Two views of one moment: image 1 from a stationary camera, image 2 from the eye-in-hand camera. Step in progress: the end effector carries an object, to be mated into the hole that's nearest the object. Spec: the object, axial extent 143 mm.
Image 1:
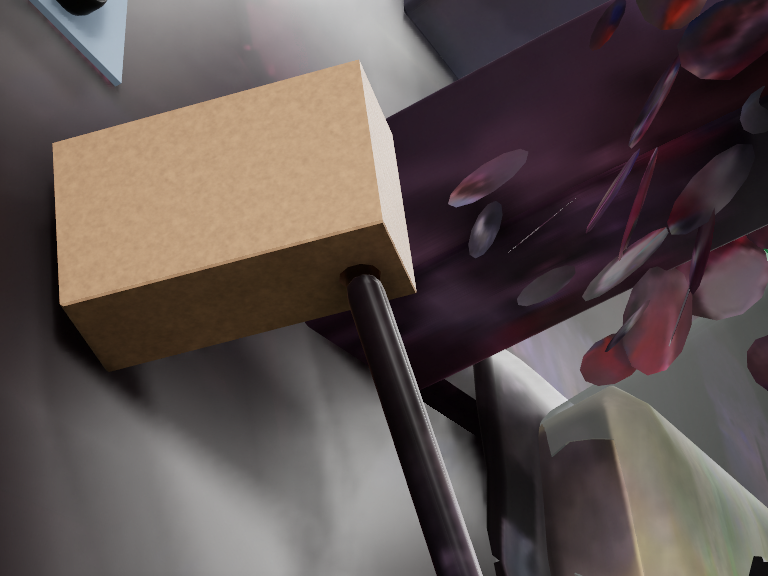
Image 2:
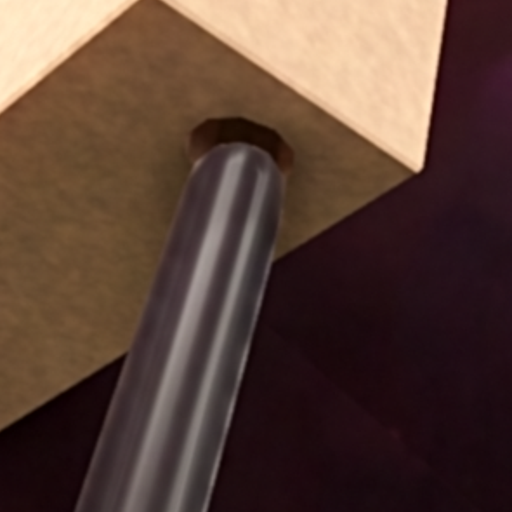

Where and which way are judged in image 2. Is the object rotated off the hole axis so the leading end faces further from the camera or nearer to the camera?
Further
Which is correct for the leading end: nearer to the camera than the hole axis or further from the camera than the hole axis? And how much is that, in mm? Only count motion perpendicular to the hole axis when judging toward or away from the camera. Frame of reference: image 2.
0.0 mm
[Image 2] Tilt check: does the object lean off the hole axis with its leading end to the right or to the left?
Right
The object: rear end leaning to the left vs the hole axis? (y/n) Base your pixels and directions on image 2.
Yes
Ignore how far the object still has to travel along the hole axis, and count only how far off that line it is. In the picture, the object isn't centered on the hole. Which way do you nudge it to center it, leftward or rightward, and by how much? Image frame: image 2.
Leftward, 0.6 mm
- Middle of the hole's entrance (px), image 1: [360, 276]
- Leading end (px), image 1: [362, 285]
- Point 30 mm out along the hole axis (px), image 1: [374, 384]
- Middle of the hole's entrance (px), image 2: [239, 153]
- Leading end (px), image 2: [241, 174]
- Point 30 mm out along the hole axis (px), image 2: [171, 449]
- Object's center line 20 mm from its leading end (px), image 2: [195, 330]
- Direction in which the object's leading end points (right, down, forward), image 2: [0.17, -0.56, 0.81]
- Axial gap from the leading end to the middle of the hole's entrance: 2.1 mm
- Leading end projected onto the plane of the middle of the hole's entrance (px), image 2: [246, 155]
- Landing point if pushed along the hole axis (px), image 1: [361, 277]
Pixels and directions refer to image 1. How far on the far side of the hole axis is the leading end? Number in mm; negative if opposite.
0.5
